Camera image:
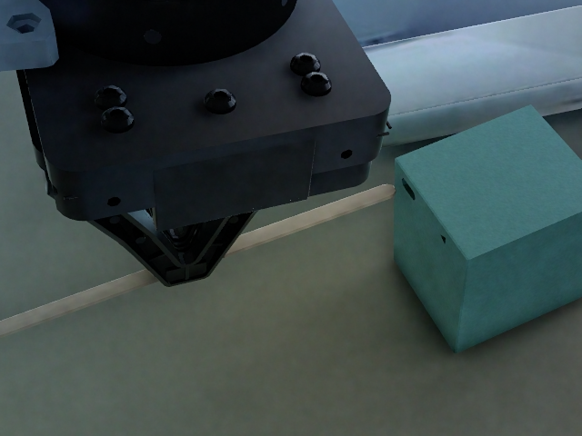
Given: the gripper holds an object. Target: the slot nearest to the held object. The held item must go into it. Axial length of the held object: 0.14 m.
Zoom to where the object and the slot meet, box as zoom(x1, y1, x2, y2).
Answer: zoom(270, 80, 430, 240)
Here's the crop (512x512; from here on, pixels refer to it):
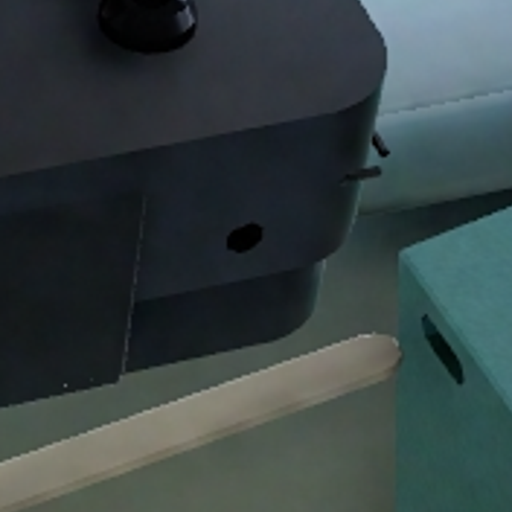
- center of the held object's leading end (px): [400, 347]
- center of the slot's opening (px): [442, 350]
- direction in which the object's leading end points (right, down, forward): [0.94, -0.33, 0.12]
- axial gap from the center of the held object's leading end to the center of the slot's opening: 1.7 mm
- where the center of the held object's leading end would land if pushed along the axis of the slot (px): [416, 341]

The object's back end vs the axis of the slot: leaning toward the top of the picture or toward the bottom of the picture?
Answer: up

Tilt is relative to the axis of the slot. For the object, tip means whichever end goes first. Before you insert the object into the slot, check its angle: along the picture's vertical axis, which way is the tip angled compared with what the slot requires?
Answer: Down

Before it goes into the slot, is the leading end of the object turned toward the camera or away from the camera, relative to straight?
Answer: toward

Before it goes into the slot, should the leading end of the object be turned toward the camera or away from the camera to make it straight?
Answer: away

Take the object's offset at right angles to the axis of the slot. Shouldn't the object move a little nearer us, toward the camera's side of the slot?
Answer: Yes

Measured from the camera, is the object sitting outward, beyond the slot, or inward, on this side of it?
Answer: Outward
